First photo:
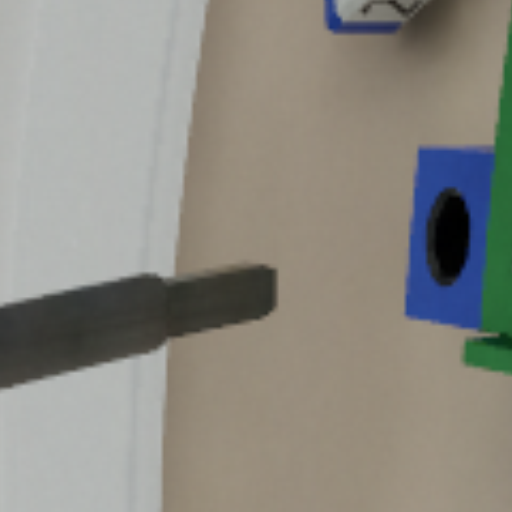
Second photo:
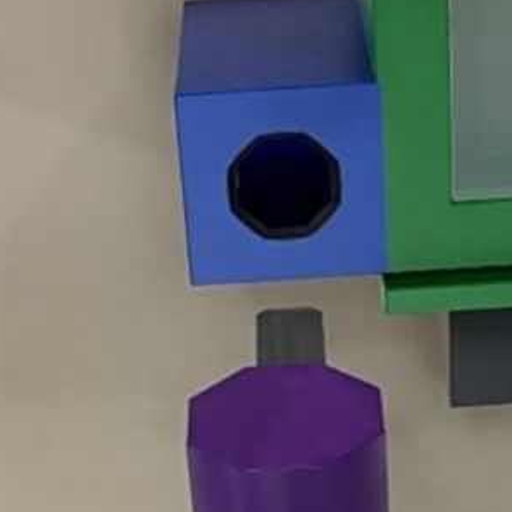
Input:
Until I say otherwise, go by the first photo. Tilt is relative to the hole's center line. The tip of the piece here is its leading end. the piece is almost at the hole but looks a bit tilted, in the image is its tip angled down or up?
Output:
its tip is angled up.
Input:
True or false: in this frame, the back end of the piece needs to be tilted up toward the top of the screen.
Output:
True
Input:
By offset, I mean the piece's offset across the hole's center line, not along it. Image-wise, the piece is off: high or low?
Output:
Low
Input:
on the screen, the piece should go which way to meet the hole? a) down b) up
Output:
b
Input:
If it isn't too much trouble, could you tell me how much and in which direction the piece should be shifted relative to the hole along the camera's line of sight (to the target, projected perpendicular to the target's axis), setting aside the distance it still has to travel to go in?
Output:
1.0 mm toward the camera
